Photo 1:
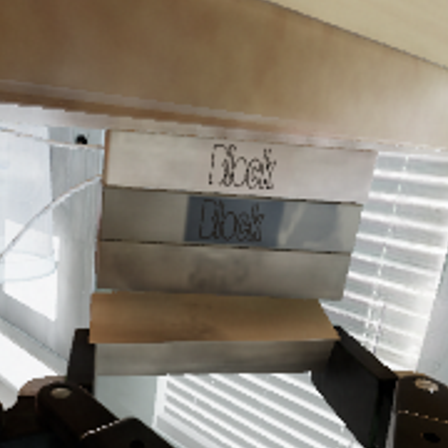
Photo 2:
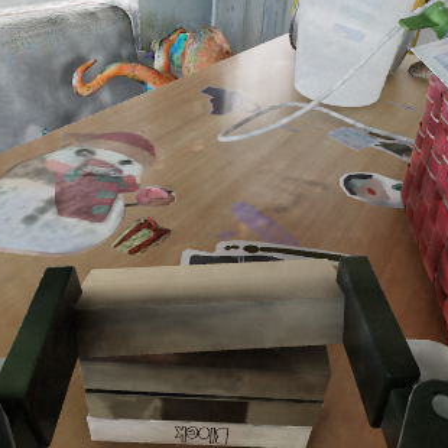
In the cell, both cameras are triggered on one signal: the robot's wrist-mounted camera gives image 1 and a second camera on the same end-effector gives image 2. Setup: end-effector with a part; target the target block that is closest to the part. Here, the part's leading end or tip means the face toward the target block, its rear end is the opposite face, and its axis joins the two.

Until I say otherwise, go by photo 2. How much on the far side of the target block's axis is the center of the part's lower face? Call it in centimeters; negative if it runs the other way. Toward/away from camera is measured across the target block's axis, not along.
-0.4
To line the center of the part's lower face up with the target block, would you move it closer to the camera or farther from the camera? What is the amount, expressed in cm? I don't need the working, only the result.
farther, 0.4 cm
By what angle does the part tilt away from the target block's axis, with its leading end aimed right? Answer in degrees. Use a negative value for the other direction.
6
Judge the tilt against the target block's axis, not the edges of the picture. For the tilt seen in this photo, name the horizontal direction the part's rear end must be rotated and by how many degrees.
Right, 6°
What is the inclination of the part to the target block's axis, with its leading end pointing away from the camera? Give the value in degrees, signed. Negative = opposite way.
-20
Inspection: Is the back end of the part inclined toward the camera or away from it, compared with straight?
The back end is inclined 20° away from the camera.
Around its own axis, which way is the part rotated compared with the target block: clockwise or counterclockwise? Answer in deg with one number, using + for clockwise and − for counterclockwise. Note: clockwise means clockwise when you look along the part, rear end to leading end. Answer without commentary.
-3
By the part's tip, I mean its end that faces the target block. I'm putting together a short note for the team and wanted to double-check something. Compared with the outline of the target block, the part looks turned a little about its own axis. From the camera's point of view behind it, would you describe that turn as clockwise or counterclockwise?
Counterclockwise
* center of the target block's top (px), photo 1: [212, 283]
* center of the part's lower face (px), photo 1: [209, 314]
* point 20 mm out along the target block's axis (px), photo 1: [204, 341]
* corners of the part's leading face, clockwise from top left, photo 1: [90, 291], [313, 288], [341, 339], [88, 343]
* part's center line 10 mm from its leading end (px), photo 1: [205, 337]
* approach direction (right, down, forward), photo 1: [0.08, -0.96, -0.27]
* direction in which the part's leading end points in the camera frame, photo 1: [0.01, -0.81, -0.59]
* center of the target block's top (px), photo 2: [208, 332]
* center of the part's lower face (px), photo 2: [212, 326]
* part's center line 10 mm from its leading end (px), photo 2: [211, 295]
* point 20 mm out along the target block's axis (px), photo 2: [211, 288]
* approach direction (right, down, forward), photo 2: [-0.07, 0.82, 0.56]
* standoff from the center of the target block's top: 0.9 cm
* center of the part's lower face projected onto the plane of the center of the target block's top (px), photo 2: [211, 344]
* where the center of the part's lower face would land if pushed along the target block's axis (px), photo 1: [212, 287]
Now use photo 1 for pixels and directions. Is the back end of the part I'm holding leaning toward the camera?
No.
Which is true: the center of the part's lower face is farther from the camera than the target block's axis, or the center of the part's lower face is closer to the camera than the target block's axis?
closer
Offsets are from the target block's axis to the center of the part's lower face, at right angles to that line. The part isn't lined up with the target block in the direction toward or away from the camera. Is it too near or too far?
Too near
